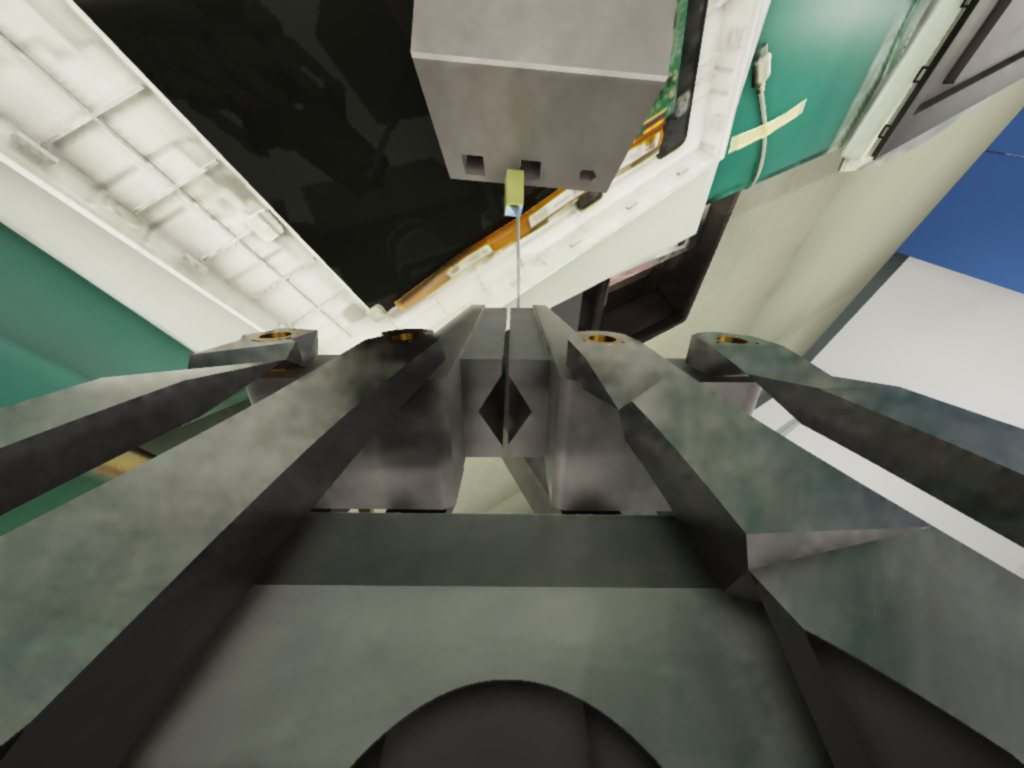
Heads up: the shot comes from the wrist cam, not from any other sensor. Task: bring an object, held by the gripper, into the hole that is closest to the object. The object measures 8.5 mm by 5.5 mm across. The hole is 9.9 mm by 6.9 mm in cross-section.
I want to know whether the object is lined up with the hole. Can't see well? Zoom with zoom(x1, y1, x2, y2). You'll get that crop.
zoom(440, 120, 610, 290)
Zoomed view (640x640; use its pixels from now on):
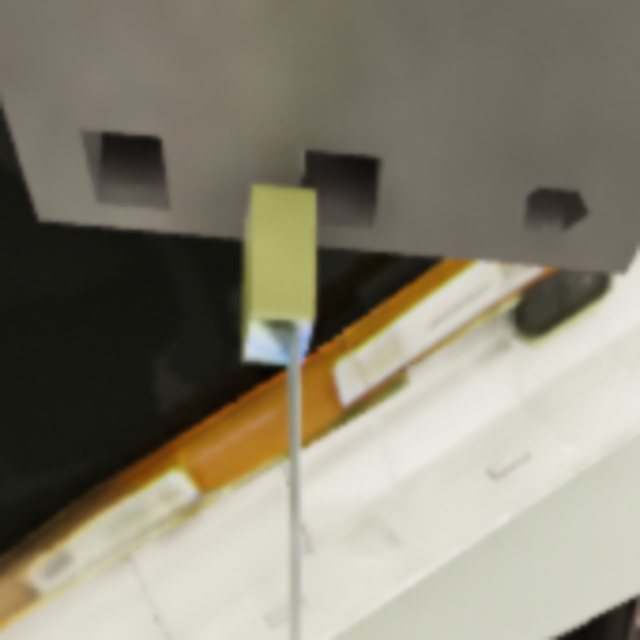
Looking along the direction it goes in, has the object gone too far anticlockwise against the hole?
No
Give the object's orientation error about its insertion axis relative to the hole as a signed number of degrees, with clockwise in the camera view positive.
6°
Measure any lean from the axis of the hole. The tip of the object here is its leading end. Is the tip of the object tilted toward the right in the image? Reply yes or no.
no
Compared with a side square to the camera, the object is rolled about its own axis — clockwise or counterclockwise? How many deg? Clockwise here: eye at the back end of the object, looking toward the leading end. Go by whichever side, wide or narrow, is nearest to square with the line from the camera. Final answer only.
6 degrees clockwise
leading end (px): [278, 211]
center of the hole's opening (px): [339, 191]
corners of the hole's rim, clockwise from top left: [302, 150], [383, 157], [372, 229], [298, 222]
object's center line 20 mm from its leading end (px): [276, 443]
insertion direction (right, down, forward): [0.09, -1.00, -0.04]
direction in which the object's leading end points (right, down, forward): [0.01, -1.00, -0.05]
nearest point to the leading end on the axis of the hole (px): [336, 217]
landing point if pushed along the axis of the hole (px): [281, 185]
